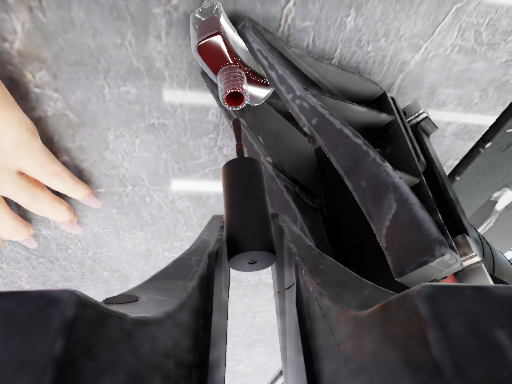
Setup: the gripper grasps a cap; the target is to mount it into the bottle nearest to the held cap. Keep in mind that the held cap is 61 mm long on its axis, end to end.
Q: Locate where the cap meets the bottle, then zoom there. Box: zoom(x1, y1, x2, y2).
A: zoom(180, 80, 280, 180)
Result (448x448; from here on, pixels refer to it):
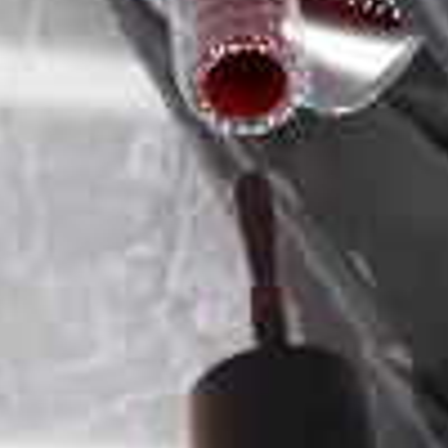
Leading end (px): [251, 179]
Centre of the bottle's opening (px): [245, 86]
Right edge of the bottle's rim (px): [287, 81]
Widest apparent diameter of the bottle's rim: 84 px
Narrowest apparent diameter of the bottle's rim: 67 px
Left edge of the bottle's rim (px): [203, 90]
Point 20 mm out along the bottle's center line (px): [262, 245]
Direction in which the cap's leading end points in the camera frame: [-0.11, -0.81, 0.57]
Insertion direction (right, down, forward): [-0.10, -0.78, 0.62]
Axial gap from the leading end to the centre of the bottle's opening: 6.7 mm
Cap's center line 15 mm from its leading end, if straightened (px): [265, 302]
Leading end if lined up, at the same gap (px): [251, 136]
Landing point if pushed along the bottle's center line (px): [246, 129]
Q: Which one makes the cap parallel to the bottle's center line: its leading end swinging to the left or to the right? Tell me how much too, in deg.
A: 0°
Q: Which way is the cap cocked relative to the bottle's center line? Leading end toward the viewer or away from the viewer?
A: Toward
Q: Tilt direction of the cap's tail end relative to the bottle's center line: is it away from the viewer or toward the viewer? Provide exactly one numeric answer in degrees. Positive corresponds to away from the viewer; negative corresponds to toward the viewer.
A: 3
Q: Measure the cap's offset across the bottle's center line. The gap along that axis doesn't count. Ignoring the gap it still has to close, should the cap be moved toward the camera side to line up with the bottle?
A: Yes
